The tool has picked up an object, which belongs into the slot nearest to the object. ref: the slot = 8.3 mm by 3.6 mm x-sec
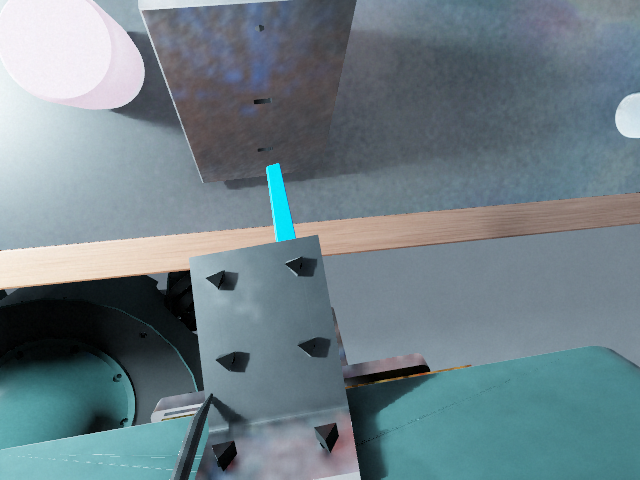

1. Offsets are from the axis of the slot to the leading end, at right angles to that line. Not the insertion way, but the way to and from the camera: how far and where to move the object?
3.7 mm closer to the camera
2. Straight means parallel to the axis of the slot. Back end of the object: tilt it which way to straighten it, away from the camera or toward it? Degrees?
Toward the camera, 6°
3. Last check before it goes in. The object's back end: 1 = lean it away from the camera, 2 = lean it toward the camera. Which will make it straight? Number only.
2
